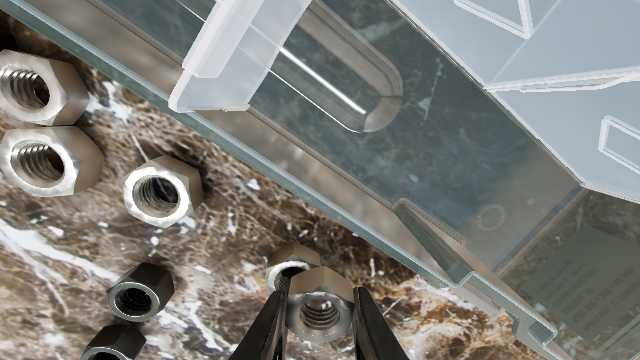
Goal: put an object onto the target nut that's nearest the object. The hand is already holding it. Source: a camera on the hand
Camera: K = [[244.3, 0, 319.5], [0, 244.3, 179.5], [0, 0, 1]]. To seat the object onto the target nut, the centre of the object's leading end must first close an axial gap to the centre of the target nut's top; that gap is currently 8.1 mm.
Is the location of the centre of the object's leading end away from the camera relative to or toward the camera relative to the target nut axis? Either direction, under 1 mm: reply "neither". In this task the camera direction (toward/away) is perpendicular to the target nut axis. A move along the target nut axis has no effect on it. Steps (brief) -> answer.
Leading end at x=319, y=292, target nut at x=293, y=283
Gap along the axis ≈ 8.1 mm
Pushed straight on, it lands at x=318, y=278
Its miss has a component of 2.7 px toward the camera
Scale that way ≈ 1.94 px/mm
Offset = 2.7 / 1.94 = 1.4 mm
=> Toward
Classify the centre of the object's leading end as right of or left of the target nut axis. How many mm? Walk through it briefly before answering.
Leading end at x=319, y=292, target nut at x=293, y=283
Gap along the axis ≈ 8.1 mm
Pushed straight on, it lands at x=318, y=278
Its miss has a component of 24.6 px right
Scale that way ≈ 2.32 px/mm
Offset = 24.6 / 2.32 = 10.6 mm
=> Right, 10.6 mm
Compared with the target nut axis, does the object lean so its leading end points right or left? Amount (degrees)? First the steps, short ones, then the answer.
Leading end at x=319, y=292
10 mm back along its center line: x=319, y=312
If it were straight, that would be at x=321, y=312
The difference has a component of 2.7 px left
At about 2.76 px/mm, that's 2.7 / 2.76 = 1.0 mm
Its tail end leans asin(1.0 / 10) = 6° that way, so its leading end points right
=> Right, 6 degrees
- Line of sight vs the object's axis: 42 degrees
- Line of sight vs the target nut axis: 39 degrees
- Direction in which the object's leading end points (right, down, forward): [0.02, -0.30, 0.95]
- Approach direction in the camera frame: [-0.08, -0.29, 0.96]
